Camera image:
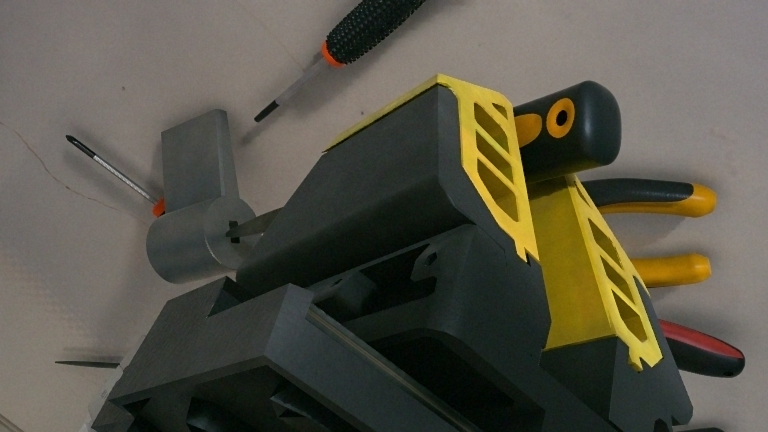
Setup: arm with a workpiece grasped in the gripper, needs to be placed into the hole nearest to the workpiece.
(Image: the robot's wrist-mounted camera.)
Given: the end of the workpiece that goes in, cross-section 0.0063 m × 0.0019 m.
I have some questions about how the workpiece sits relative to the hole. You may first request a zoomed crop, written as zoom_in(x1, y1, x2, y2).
zoom_in(190, 200, 290, 300)
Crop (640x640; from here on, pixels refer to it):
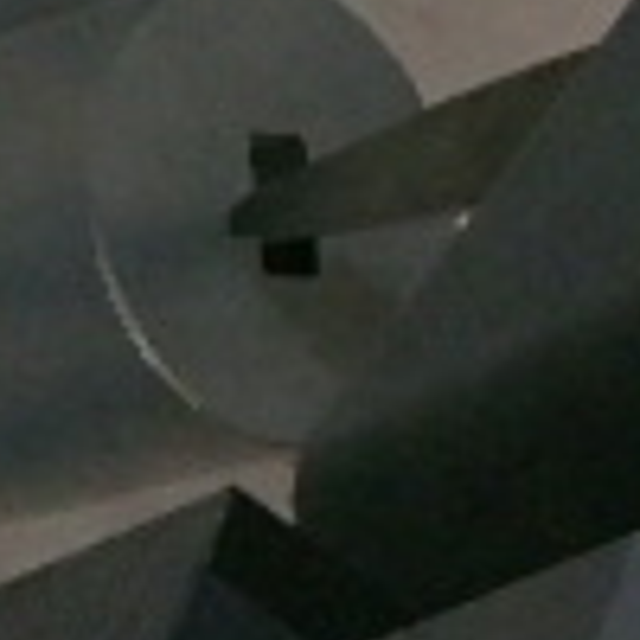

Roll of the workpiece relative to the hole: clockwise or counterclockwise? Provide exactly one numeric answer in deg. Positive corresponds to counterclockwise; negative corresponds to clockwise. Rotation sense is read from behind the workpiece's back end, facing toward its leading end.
-13

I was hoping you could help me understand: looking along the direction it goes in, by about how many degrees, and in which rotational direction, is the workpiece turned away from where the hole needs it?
13° clockwise

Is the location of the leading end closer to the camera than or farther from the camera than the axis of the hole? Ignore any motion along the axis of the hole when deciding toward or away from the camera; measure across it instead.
closer

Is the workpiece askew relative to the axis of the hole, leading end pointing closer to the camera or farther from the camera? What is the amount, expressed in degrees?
farther, 15°

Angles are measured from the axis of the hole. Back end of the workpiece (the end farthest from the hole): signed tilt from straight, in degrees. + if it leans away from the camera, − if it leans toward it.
-15°

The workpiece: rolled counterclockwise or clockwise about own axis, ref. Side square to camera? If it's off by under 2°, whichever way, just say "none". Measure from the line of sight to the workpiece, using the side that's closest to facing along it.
clockwise
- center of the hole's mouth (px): (284, 205)
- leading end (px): (235, 222)
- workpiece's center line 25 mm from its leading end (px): (443, 160)
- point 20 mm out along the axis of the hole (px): (516, 138)
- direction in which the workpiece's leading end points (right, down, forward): [-0.64, 0.16, 0.75]

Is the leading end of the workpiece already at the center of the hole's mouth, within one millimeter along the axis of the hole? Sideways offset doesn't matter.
yes
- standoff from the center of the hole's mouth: 0 mm
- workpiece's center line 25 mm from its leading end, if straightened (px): (530, 137)
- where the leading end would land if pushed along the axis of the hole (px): (231, 223)
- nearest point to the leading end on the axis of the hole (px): (287, 204)
